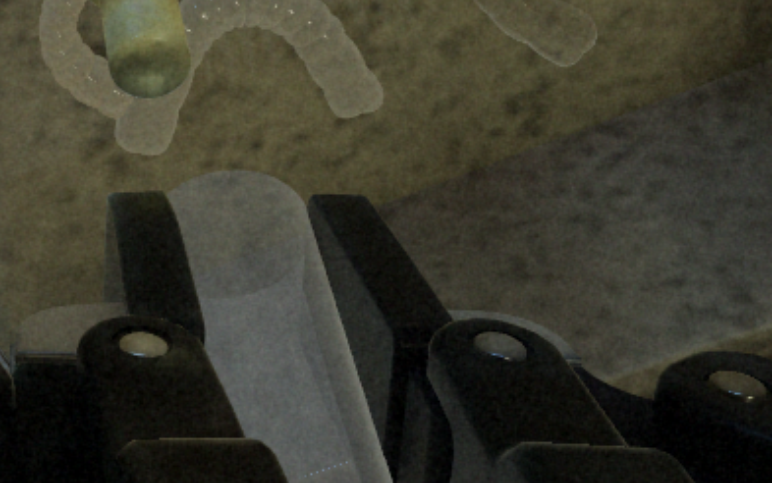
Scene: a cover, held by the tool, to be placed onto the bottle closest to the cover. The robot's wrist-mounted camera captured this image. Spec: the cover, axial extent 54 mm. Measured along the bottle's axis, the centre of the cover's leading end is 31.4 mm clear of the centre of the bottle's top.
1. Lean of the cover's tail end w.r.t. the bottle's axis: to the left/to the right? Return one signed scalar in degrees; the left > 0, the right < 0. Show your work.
Leading end at (226, 236)
30 mm back along its center line: (270, 414)
If it were straight, that would be at (268, 422)
The difference has a component of 3.5 px to the right
At about 9.36 px/mm, that's 3.5 / 9.36 = 0.4 mm
Its tail end leans asin(0.4 / 30) = 1° that way, so its leading end points to the left
=> -1
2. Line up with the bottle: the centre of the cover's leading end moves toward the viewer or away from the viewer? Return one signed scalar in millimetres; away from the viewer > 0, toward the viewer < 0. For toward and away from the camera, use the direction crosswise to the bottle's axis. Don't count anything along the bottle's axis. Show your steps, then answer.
Leading end at (226, 236), bottle at (150, 68)
Gap along the axis ≈ 31.4 mm
Pushed straight on, it lands at (195, 92)
Its miss has a component of 32.1 px away from the viewer
Scale that way ≈ 5.55 px/mm
Offset = 32.1 / 5.55 = 5.8 mm
=> -5.8
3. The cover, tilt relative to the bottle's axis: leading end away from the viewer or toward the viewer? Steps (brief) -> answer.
Leading end at (226, 236)
30 mm back along its center line: (270, 414)
If it were straight, that would be at (268, 422)
The difference has a component of 6.7 px toward the viewer
At about 6.28 px/mm, that's 6.7 / 6.28 = 1.1 mm
Its tail end leans asin(1.1 / 30) = 2° that way, so its leading end points away from the viewer
=> Away
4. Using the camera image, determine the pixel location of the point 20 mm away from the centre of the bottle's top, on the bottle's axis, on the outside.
(166, 153)
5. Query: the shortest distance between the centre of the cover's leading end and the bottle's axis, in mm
8.0 mm
